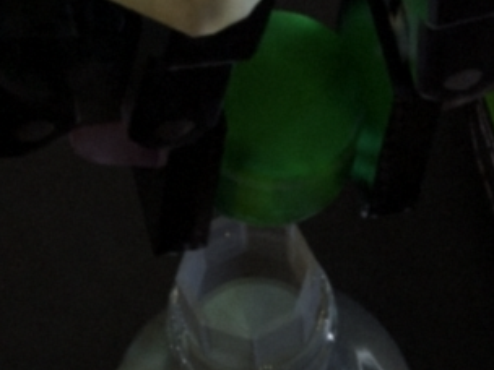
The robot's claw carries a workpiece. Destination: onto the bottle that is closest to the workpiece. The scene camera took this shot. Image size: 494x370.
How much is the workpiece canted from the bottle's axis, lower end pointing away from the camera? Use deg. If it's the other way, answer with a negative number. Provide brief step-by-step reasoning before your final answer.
Lower end at (263, 145)
10 mm back along its center line: (270, 114)
If it were straight, that would be at (261, 116)
The difference has a component of 1.6 px away from the camera
At about 6.7 px/mm, that's 1.6 / 6.7 = 0.2 mm
Its upper end leans asin(0.2 / 10) = 1° that way, so its lower end points towards the camera
Final answer: -1

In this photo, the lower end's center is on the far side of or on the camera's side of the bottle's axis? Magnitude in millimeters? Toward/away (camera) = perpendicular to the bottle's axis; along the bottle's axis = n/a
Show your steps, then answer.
Lower end at (263, 145), bottle at (247, 272)
Gap along the axis ≈ 13.3 mm
Pushed straight on, it lands at (266, 182)
Its miss has a component of 87.8 px away from the camera
Scale that way ≈ 6.52 px/mm
Offset = 87.8 / 6.52 = 13.5 mm
Final answer: far side, 13.5 mm

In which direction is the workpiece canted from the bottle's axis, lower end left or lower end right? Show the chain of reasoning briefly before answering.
Lower end at (263, 145)
10 mm back along its center line: (270, 114)
If it were straight, that would be at (261, 116)
The difference has a component of 9.6 px right
At about 7.34 px/mm, that's 9.6 / 7.34 = 1.3 mm
Its upper end leans asin(1.3 / 10) = 7° that way, so its lower end points left
Final answer: left

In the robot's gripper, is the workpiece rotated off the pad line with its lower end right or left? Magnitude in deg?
0°

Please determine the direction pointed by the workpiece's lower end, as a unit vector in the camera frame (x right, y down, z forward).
[-0.10, 0.42, 0.90]

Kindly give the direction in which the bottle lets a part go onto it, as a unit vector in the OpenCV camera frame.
[0.03, 0.39, 0.92]

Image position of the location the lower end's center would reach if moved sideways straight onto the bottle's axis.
(243, 237)
